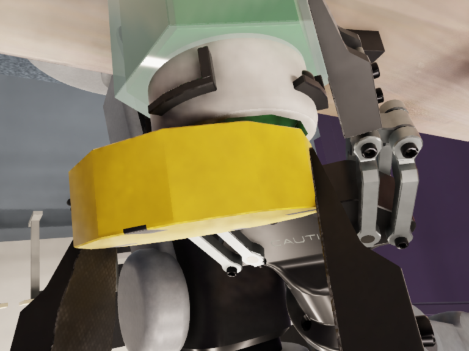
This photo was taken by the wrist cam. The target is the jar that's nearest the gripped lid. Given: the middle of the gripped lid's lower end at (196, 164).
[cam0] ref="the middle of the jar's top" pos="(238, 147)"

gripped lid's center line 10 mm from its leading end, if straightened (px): (200, 199)
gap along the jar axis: 0.0035 m

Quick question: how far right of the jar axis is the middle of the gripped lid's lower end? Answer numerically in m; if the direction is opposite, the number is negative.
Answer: -0.0122

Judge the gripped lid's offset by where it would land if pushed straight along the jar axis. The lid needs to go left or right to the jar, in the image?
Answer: Right
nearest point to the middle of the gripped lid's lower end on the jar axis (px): (240, 158)

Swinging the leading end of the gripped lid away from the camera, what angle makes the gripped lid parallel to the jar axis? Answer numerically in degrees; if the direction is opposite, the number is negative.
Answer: 5

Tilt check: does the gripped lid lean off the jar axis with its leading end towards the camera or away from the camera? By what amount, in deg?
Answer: towards, 5 degrees
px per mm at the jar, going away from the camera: 1.3
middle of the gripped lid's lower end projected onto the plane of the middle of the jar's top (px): (194, 152)

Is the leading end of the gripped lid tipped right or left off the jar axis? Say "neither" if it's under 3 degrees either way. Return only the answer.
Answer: neither
